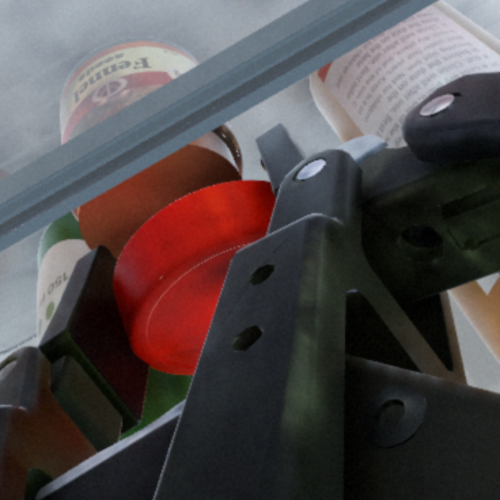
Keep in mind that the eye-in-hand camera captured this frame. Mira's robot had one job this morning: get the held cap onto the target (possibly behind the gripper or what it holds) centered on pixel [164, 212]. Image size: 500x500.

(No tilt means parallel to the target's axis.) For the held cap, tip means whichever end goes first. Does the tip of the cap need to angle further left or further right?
Further right

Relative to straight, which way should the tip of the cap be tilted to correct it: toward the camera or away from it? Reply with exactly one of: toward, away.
away

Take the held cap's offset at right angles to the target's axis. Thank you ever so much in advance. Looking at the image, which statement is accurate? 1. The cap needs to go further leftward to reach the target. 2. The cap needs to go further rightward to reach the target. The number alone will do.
1

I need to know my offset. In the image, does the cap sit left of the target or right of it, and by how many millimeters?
Right of it, 7.9 mm
